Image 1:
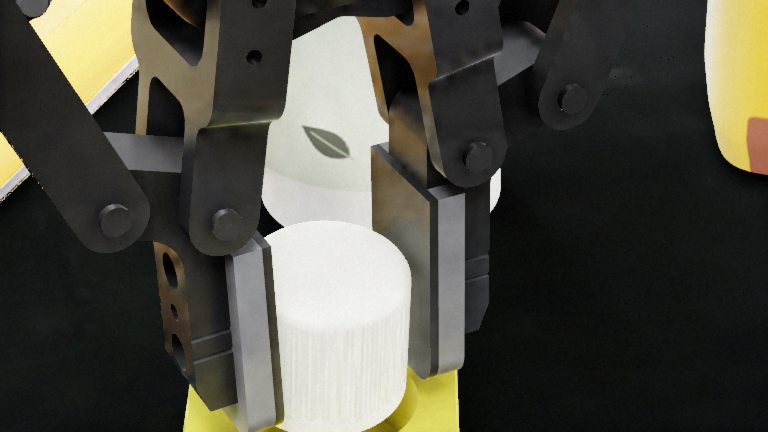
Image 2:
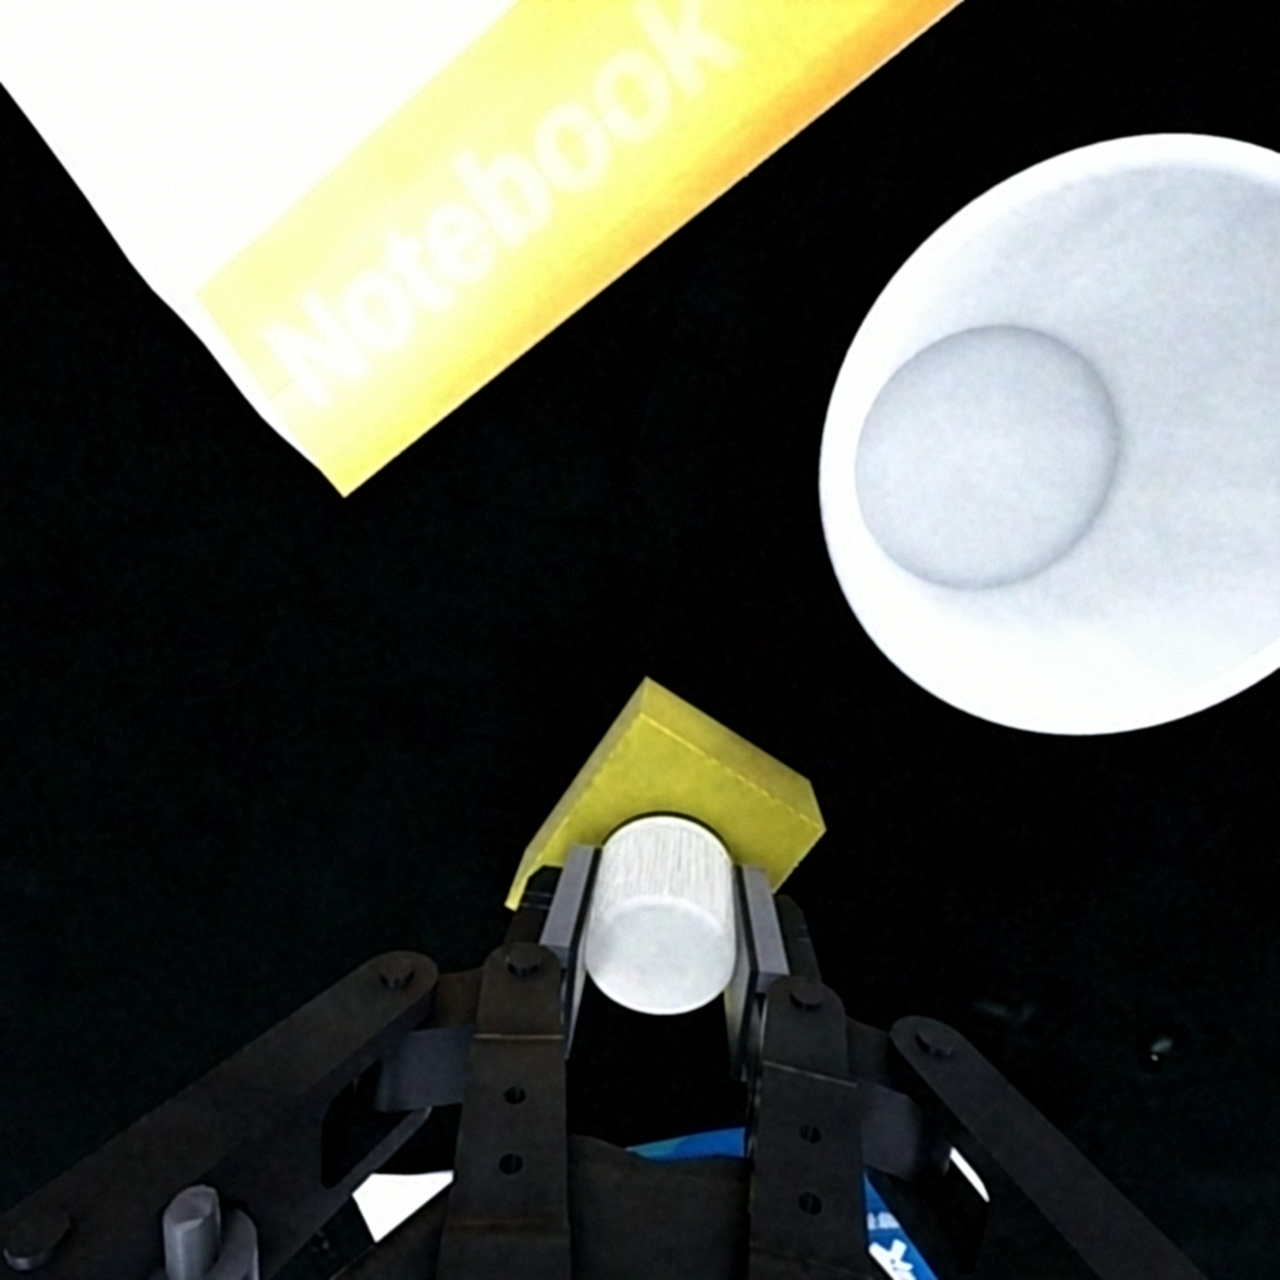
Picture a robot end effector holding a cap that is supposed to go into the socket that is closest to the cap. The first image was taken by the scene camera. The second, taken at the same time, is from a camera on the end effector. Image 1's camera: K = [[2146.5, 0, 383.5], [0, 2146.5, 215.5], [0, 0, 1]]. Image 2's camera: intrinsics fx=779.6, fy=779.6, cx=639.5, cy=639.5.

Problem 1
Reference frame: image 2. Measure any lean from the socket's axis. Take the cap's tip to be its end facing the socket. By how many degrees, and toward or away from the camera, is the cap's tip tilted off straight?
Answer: 6 degrees, toward the camera.
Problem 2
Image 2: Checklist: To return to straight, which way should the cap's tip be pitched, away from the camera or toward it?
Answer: The tip should be pitched 6° away from the camera.
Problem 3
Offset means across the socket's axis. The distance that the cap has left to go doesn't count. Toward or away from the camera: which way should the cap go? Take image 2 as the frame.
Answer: Away from the camera
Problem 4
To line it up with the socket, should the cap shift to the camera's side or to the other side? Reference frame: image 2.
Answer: the other side
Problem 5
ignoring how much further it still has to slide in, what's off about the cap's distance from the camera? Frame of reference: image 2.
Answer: it's too close
